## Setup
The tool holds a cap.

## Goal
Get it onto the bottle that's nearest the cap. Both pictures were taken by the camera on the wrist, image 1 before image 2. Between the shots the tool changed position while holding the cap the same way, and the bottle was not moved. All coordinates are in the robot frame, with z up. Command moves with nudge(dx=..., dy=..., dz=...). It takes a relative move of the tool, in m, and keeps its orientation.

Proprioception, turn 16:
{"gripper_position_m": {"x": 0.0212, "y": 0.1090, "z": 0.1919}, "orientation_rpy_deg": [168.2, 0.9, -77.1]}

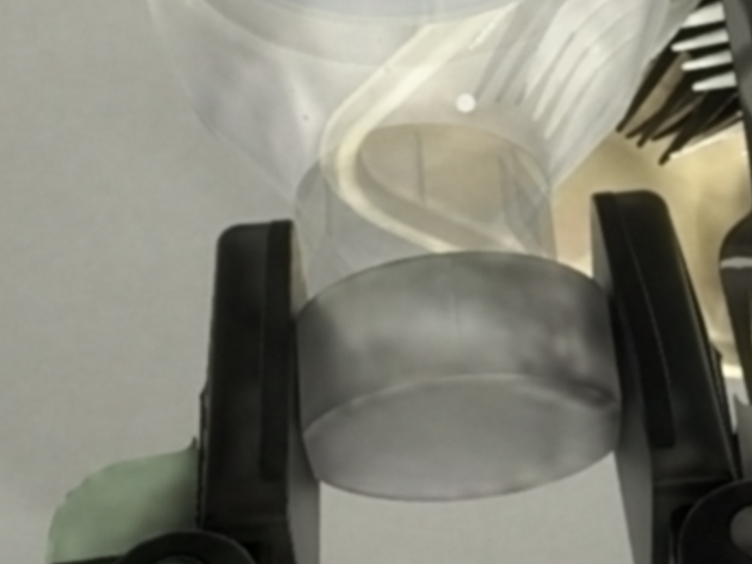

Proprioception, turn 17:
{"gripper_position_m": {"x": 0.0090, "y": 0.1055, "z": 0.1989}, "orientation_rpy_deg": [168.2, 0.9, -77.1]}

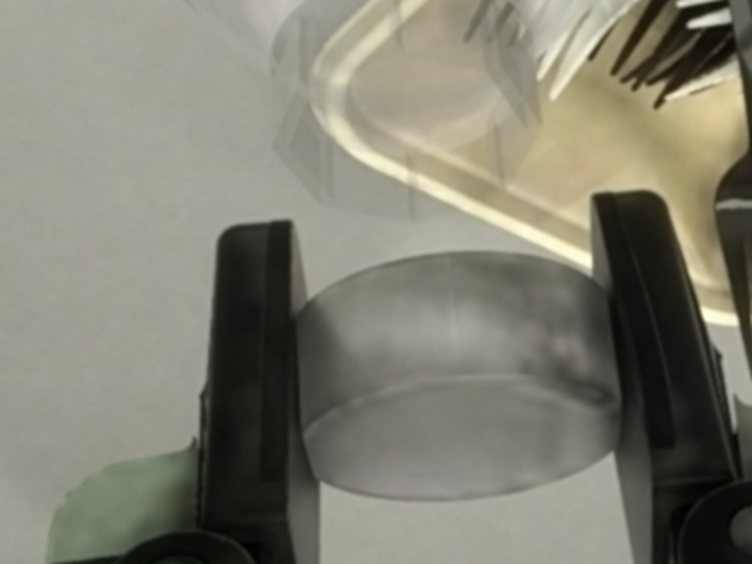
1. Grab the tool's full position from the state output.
{"x": 0.0090, "y": 0.1055, "z": 0.1989}

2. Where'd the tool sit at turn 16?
{"x": 0.0212, "y": 0.1090, "z": 0.1919}
